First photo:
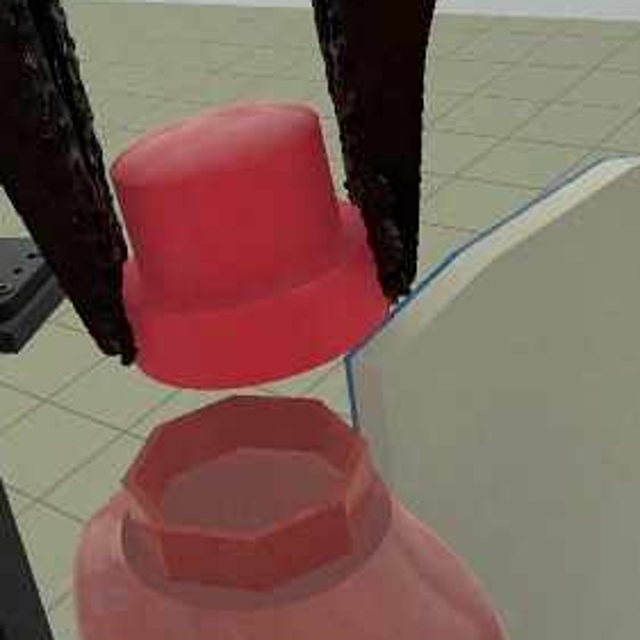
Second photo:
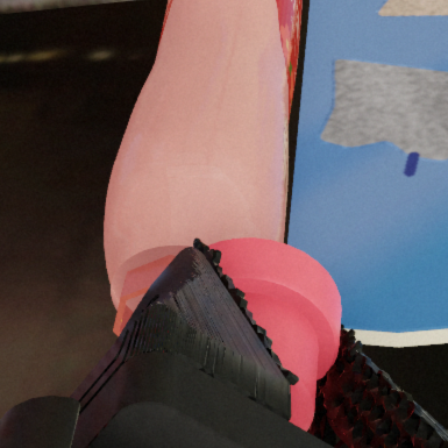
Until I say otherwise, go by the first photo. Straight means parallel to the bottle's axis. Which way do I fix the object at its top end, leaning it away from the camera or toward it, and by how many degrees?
Toward the camera, 4°
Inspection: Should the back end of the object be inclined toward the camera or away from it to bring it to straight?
The back end should be inclined 4° toward the camera.
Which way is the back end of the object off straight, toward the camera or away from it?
Away from the camera, by 4°.
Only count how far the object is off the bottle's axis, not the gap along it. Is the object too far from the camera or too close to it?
Too far from the camera, by 23.4 mm.
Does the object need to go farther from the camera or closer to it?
Closer to the camera, by 23.4 mm.
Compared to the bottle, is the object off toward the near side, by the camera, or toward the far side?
Toward the far side, 23.4 mm.
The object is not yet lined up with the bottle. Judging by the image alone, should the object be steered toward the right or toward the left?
Toward the left
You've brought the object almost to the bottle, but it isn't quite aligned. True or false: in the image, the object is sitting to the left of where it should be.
False
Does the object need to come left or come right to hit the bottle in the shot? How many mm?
Left, 5.6 mm
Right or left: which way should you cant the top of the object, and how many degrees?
Right, 4 degrees
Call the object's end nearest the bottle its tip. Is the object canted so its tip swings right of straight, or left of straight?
Right
